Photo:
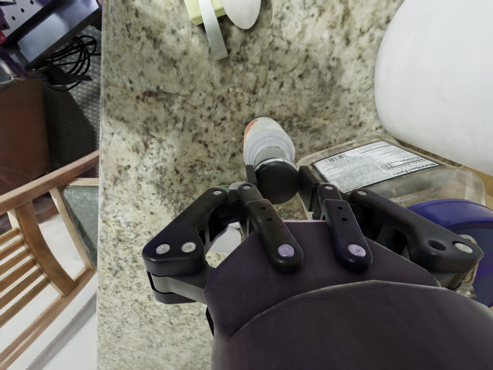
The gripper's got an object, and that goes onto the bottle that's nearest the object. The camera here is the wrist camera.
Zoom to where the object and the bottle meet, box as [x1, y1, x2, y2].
[210, 120, 320, 230]
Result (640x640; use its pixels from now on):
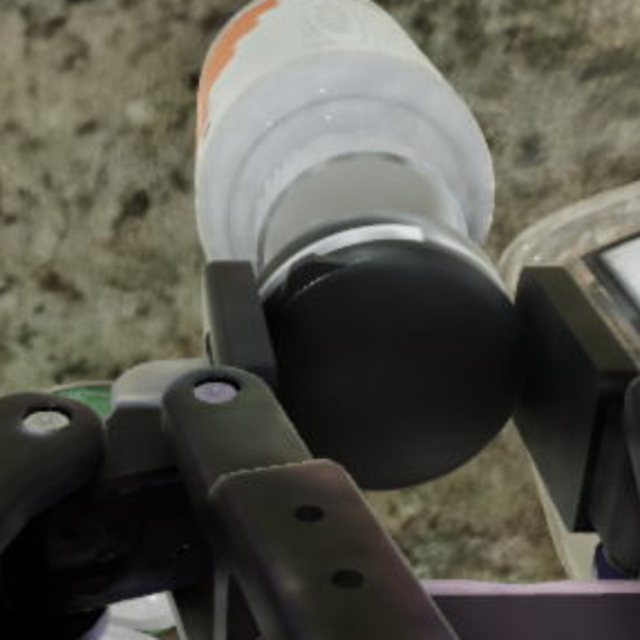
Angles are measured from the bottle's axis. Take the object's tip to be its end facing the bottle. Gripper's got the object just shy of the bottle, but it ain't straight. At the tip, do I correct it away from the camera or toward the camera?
Away
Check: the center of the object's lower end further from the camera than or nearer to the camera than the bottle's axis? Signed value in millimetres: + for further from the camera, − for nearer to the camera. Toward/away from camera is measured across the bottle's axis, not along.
10
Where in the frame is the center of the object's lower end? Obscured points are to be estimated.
(372, 332)
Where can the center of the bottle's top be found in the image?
(361, 254)
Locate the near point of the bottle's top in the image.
(329, 156)
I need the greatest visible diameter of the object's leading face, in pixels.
271
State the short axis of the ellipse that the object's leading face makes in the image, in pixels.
231
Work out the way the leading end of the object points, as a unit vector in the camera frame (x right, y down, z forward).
[-0.01, -0.52, 0.85]
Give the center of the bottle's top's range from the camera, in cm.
17.6 cm
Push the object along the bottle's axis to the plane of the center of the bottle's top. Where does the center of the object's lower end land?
(368, 318)
